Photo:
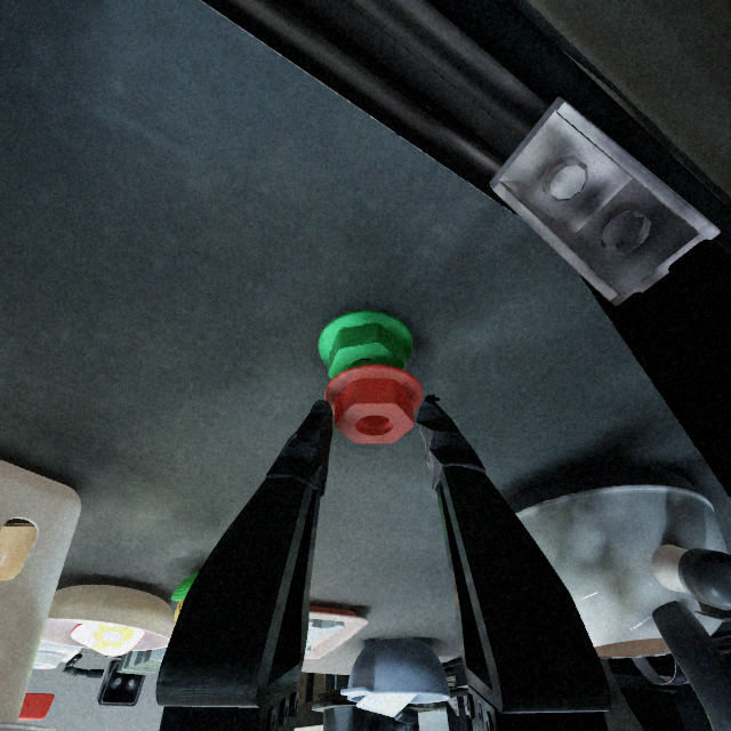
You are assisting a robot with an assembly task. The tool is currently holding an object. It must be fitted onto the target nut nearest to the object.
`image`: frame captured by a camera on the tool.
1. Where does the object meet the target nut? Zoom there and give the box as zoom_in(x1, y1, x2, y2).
zoom_in(290, 290, 450, 450)
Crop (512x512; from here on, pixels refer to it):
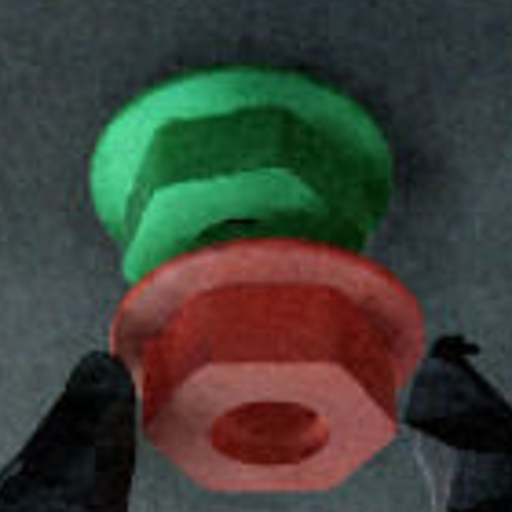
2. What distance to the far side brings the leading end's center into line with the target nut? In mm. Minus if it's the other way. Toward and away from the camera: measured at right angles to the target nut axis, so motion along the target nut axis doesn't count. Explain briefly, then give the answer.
Leading end at [267, 335], target nut at [244, 259]
Gap along the axis ≈ 3.5 mm
Pushed straight on, it lands at [266, 312]
Its miss has a component of 53.6 px to the far side
Scale that way ≈ 6.16 px/mm
Offset = 53.6 / 6.16 = 8.7 mm
Answer: -8.7
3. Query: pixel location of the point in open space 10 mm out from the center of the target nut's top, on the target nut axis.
[245, 330]
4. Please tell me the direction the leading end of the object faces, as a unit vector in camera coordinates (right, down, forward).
[-0.01, -0.75, 0.66]
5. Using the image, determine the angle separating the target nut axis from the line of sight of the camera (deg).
46
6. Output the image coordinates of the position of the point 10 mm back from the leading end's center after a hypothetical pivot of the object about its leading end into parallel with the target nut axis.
[270, 409]
